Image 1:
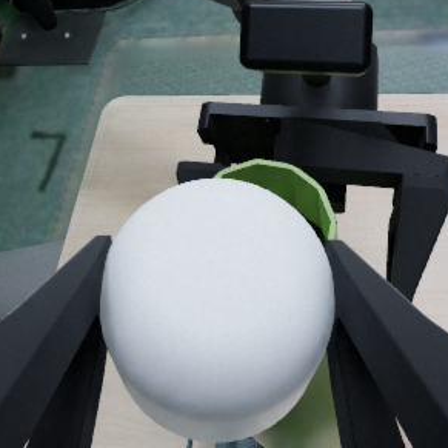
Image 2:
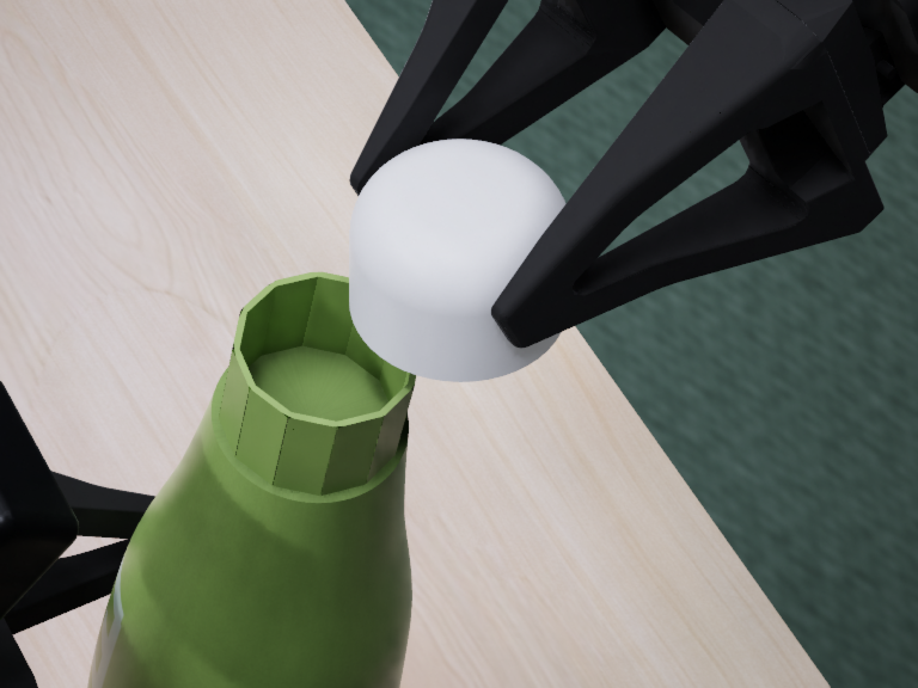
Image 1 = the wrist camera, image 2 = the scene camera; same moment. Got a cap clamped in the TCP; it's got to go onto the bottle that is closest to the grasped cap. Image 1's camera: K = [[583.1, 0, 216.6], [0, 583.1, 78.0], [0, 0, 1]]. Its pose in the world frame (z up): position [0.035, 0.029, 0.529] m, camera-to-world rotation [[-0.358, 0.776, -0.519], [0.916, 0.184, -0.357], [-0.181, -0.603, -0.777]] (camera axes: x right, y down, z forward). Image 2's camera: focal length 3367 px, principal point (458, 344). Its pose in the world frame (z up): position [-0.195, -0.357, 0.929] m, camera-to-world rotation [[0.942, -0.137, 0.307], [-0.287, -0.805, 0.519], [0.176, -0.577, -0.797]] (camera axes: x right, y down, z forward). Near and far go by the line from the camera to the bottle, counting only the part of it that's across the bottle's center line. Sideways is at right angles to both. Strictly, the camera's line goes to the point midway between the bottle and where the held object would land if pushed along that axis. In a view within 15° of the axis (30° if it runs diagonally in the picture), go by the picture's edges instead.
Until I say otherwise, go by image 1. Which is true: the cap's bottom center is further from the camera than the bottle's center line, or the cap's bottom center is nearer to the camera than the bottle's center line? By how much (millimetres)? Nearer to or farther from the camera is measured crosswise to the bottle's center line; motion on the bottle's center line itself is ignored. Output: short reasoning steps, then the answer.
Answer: Image 1: bottom at (215, 322), bottle at (258, 225)
Image 2: bottom at (458, 302), bottle at (327, 347)
Let g be the gap along the axis, d the offset away from image 1's camera, and s the offset to the right in image 1
s ≈ -17.5 mm
In image 1 it looks -16.1 mm out along the axis: 0.41 g + 0.9 d + 0.13 s = -16.1
In image 2 it looks 15.0 mm out along the axis: 0.59 g - 0.76 d + 0.27 s = 15.0
Solving: g = 8.6 mm, d = -19.3 mm
Final answer: 19.3 mm nearer

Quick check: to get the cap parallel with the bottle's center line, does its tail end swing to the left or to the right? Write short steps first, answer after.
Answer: Bottom at (215, 322)
30 mm back along its center line: (219, 265)
If it were straight, that would be at (183, 273)
The difference has a component of 36.3 px to the right
At about 5.95 px/mm, that's 36.3 / 5.95 = 6.1 mm
Its tail end leans asin(6.1 / 30) = 12° that way, so its bottom points to the left
Final answer: Left
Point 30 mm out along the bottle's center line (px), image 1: (240, 166)
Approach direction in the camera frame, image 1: [0.18, 0.60, 0.78]
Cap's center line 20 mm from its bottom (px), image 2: (460, 229)
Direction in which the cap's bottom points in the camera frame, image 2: [-0.02, 0.69, 0.72]
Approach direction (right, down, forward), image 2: [-0.18, 0.58, 0.80]
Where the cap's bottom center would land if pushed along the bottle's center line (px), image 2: (451, 327)
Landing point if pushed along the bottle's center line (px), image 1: (223, 333)

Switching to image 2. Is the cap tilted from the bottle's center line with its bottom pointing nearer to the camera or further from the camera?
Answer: Nearer

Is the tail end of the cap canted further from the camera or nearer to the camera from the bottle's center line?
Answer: Further

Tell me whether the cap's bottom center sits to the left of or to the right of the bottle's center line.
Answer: Right

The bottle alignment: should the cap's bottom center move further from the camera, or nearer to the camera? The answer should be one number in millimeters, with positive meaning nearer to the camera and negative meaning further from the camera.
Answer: +12.9

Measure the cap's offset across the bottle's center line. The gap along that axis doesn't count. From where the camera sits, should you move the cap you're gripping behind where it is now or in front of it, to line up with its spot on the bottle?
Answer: In front
